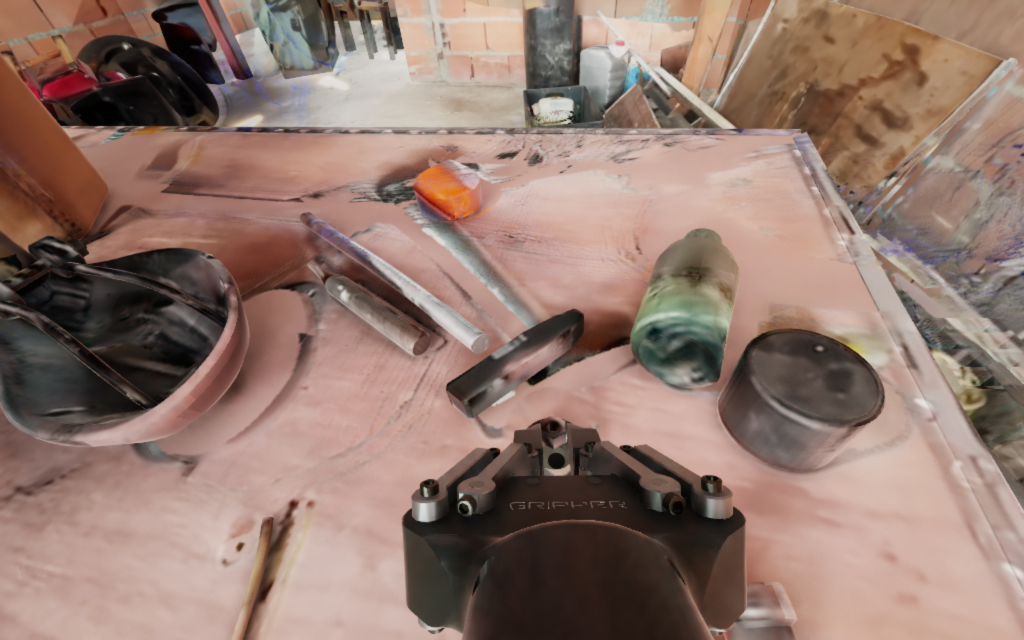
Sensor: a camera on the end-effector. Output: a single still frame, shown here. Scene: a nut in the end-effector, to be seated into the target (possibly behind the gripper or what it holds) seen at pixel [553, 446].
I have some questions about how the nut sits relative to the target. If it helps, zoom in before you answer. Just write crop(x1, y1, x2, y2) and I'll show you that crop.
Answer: crop(500, 400, 610, 510)
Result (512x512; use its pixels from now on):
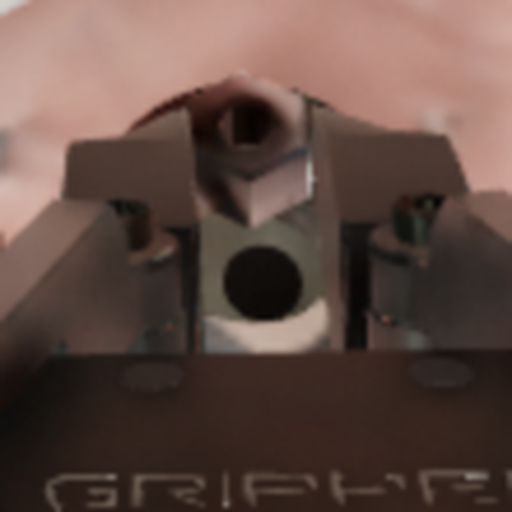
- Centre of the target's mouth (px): (249, 217)
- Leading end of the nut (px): (246, 175)
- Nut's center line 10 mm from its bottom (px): (245, 120)
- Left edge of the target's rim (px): (142, 210)
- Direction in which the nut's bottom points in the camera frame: [0.07, 0.79, 0.60]
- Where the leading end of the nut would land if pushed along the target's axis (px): (245, 189)
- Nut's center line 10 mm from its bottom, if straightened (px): (247, 132)
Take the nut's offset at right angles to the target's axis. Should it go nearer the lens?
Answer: Yes
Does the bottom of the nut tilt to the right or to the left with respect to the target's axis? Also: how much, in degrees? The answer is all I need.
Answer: 2° right
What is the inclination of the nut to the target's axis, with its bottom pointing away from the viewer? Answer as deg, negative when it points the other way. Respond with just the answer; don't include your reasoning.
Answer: -9
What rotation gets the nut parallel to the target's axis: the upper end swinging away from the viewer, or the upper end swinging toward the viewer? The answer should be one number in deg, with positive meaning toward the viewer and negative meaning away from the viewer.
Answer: 9
